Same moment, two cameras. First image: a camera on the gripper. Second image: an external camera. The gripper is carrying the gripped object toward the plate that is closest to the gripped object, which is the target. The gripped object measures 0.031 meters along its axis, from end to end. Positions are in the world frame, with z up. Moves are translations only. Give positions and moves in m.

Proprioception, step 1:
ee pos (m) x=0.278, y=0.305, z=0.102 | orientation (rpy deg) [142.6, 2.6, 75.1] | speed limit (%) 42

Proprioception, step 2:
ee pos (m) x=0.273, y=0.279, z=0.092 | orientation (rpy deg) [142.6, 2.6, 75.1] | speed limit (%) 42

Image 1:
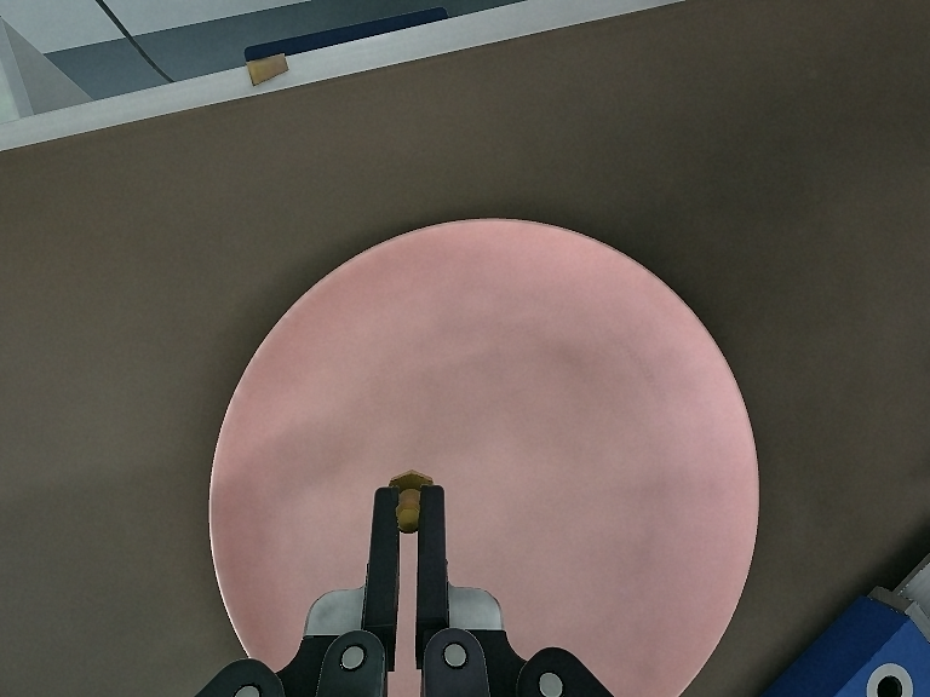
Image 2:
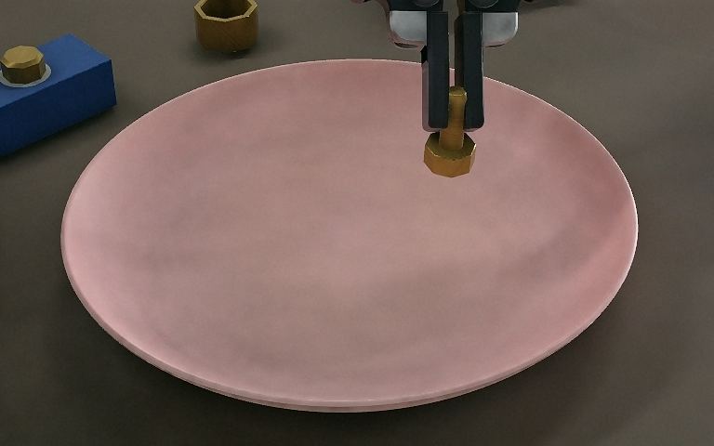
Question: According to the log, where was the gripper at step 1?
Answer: x=0.278, y=0.305, z=0.102

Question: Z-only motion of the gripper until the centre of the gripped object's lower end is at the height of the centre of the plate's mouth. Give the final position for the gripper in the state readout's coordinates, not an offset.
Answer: x=0.273, y=0.279, z=0.074
